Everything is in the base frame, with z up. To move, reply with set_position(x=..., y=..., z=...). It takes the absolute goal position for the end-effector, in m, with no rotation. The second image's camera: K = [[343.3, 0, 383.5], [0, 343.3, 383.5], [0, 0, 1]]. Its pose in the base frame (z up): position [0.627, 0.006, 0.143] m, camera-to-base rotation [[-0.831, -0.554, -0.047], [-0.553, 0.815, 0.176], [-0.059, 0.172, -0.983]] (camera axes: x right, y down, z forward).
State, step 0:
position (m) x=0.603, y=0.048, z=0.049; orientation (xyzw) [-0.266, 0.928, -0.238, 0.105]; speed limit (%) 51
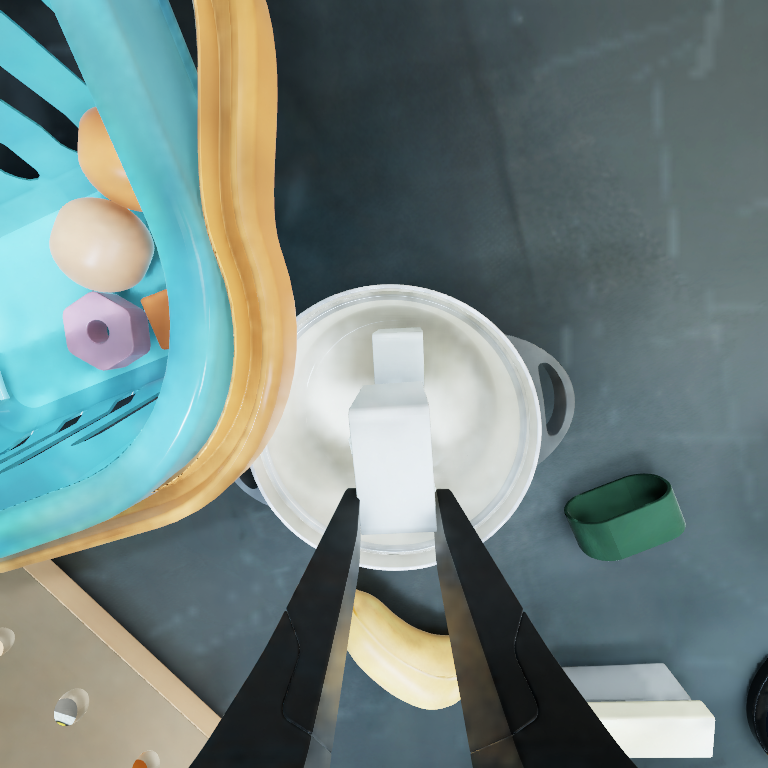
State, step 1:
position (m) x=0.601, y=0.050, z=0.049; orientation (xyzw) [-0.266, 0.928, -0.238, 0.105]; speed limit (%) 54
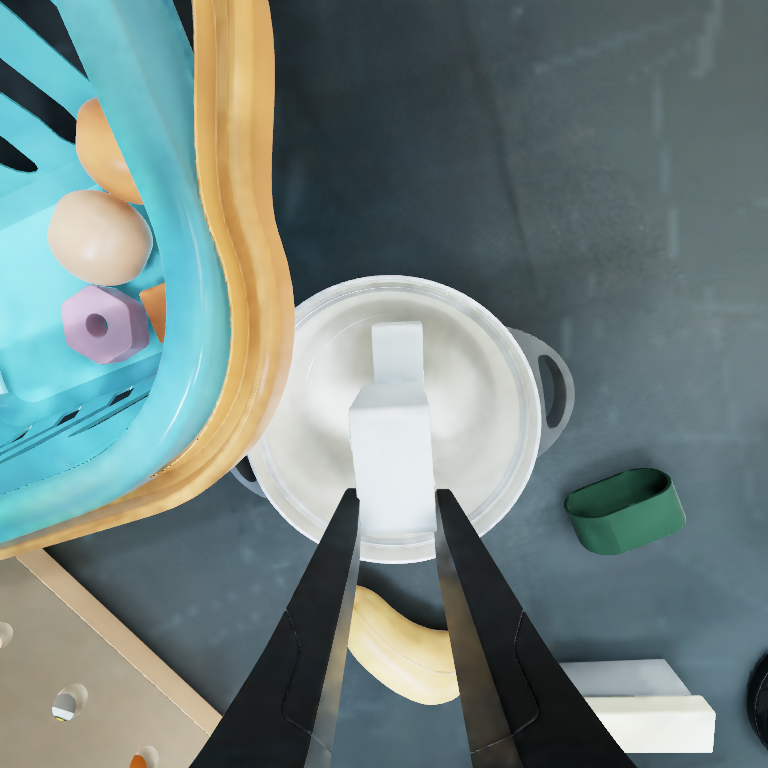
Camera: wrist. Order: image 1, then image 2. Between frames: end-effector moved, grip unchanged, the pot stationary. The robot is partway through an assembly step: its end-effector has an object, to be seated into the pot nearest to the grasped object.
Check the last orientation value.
[-0.266, 0.928, -0.238, 0.105]

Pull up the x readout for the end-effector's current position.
0.601 m

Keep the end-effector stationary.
set_position(x=0.601, y=0.050, z=0.049)
